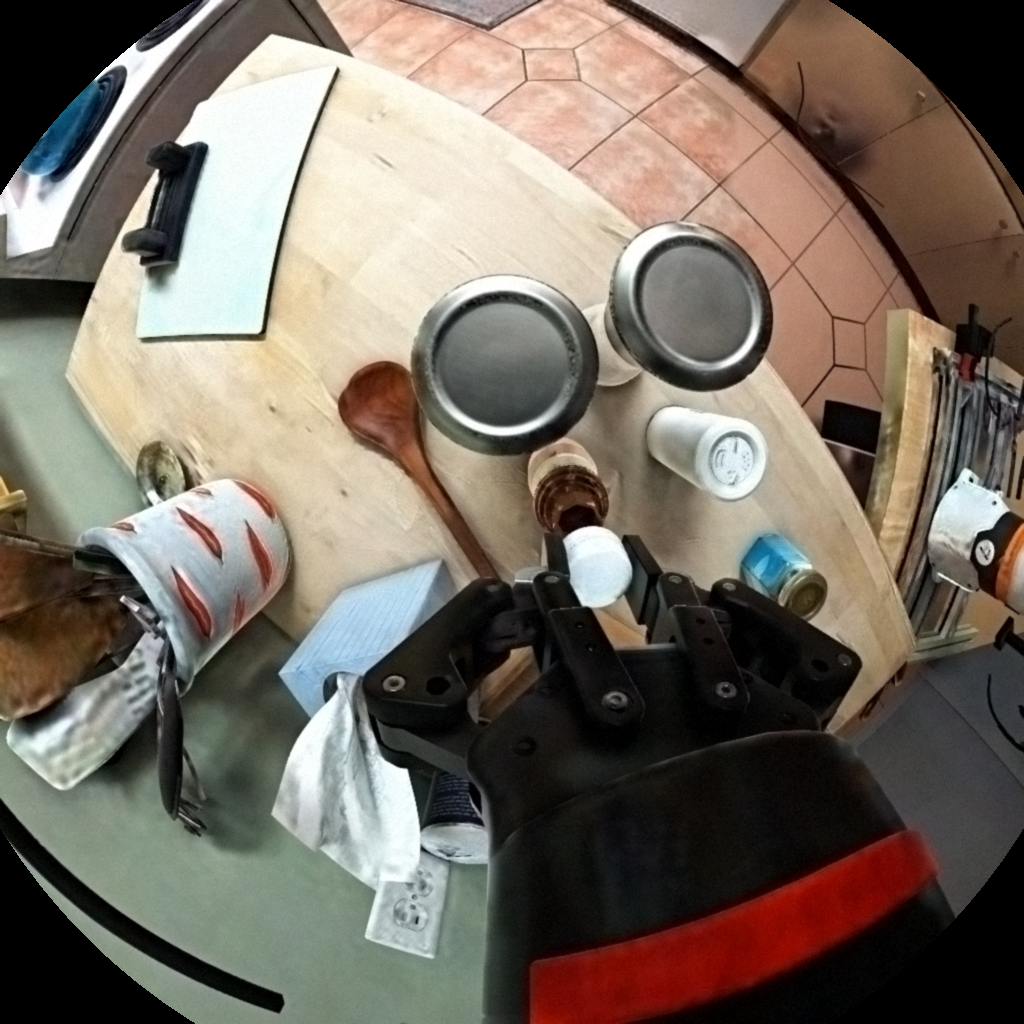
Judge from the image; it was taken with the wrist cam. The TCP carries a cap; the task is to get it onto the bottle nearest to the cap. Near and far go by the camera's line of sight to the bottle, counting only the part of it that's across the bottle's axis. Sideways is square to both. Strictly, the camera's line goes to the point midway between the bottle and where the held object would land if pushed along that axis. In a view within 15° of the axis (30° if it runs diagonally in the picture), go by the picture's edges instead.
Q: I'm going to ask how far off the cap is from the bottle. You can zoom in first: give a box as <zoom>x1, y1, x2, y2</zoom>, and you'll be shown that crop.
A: <zoom>530, 490, 690, 650</zoom>
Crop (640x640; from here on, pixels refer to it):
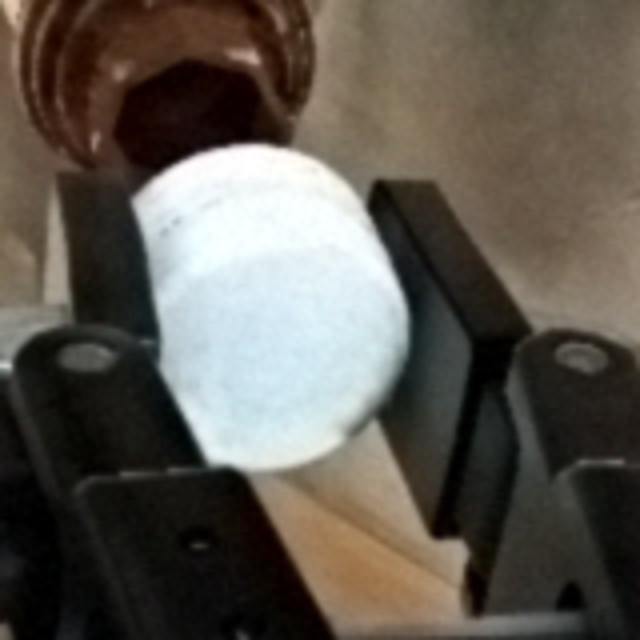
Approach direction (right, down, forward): [0.04, -0.30, 0.95]
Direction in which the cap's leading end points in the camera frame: [0.00, -0.37, 0.93]
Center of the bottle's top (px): (194, 142)
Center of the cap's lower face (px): (239, 269)
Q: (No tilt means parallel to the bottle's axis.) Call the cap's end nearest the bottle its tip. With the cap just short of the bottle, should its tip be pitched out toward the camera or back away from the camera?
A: Back away from the camera
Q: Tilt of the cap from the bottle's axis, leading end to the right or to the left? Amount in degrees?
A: Left, 1 degree
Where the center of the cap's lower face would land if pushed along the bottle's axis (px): (210, 179)
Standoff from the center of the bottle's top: 26.8 mm
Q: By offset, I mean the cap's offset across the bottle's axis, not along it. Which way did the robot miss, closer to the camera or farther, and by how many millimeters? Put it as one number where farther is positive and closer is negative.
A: +5.2 mm
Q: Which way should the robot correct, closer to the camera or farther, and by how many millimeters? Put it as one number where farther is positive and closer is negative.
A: -5.2 mm
